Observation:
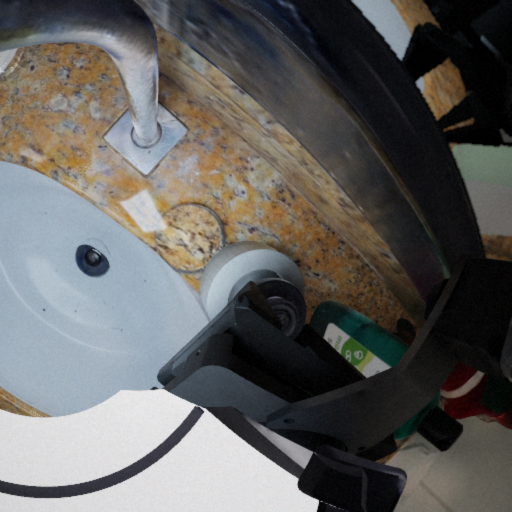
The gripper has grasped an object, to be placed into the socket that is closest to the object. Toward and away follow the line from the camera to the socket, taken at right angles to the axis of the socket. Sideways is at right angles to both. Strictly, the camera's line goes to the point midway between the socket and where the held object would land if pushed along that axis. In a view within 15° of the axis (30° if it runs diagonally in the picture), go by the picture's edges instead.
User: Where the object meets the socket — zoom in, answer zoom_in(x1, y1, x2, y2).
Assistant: zoom_in(200, 260, 330, 390)
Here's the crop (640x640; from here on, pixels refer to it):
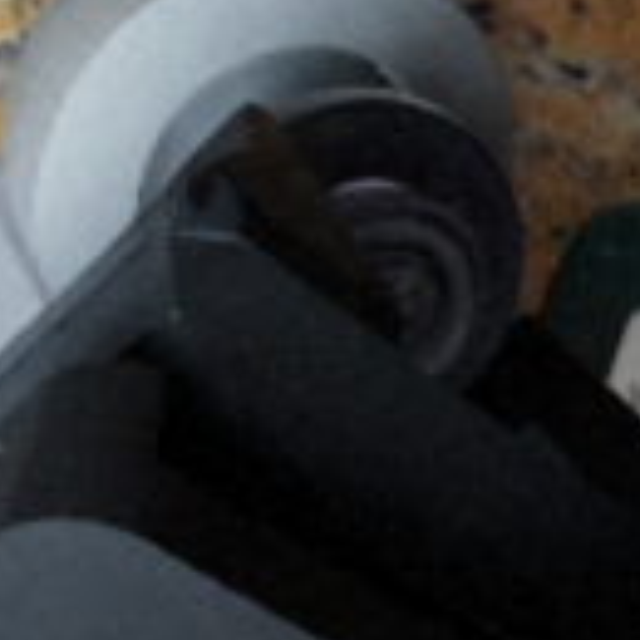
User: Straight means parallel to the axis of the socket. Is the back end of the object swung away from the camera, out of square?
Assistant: No
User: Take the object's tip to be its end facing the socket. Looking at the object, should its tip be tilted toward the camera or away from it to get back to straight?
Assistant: toward
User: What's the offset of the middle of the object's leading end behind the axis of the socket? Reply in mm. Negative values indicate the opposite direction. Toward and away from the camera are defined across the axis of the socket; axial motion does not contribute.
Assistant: -0.3
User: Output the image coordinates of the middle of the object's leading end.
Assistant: [350, 263]
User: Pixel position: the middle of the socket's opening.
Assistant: [292, 200]
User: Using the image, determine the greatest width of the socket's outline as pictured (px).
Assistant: 322 px
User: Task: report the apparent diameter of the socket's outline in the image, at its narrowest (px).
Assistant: 273 px
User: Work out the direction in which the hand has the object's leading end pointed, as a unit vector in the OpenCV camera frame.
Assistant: [-0.26, -0.03, 0.97]
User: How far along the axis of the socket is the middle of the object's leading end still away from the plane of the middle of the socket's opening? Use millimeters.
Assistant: 23.0 mm
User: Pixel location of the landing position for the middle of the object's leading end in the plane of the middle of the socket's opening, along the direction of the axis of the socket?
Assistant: [291, 199]
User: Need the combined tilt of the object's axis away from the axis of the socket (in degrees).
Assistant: 14°
